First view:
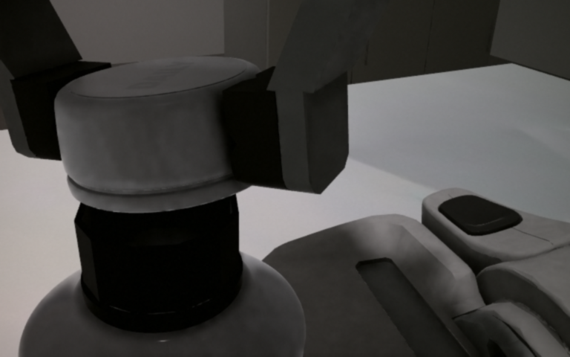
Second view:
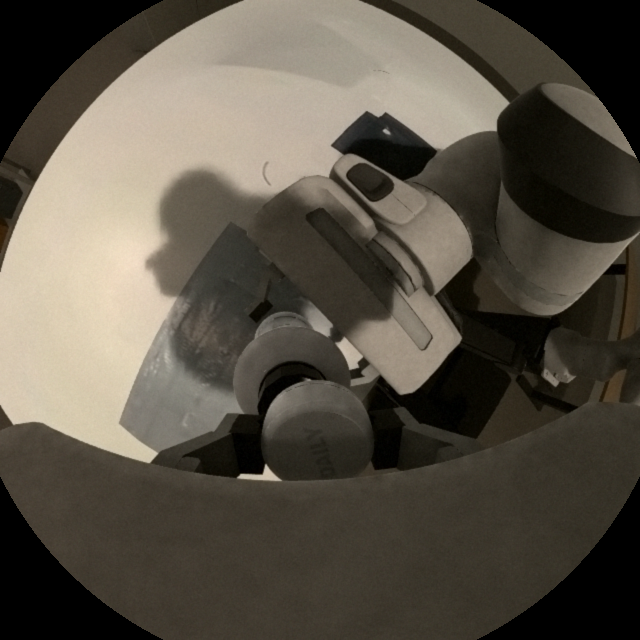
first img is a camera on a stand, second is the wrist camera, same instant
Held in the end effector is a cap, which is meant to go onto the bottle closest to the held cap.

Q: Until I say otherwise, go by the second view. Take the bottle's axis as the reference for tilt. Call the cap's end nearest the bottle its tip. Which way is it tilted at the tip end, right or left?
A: right
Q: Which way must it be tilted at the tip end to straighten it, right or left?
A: left
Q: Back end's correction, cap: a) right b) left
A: a
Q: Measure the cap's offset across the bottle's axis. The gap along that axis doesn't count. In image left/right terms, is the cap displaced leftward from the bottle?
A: No
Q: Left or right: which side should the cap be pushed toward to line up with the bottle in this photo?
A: left
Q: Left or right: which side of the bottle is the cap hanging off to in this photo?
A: right
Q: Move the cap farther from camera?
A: No
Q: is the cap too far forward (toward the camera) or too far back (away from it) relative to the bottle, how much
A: too far back, 3 mm
